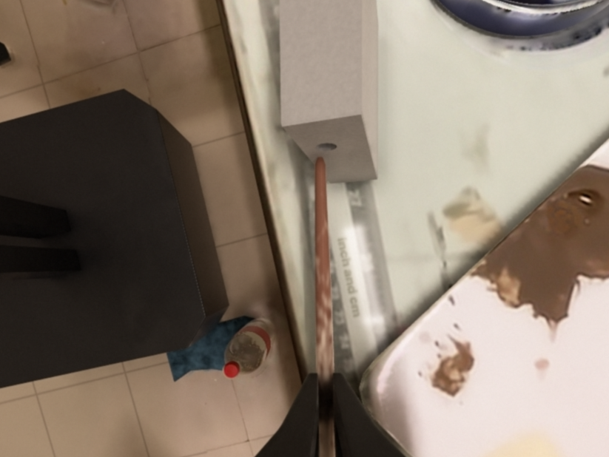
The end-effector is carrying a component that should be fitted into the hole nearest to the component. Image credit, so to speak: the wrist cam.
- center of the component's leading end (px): (319, 157)
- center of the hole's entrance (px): (326, 147)
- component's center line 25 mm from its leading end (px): (322, 242)
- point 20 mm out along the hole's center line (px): (326, 221)
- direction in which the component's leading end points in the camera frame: [-0.04, -0.98, -0.19]
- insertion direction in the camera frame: [-0.01, -1.00, -0.05]
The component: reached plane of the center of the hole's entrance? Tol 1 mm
yes
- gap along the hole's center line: 0 mm
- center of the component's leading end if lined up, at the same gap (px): (326, 148)
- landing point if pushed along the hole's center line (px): (319, 156)
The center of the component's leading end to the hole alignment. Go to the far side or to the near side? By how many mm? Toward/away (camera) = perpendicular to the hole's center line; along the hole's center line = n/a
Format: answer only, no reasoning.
7 mm to the near side
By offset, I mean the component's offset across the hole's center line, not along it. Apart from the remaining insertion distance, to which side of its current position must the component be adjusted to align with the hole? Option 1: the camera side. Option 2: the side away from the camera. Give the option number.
1
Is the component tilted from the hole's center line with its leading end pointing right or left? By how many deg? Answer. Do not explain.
1.0° left
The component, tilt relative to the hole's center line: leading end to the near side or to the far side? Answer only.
near side
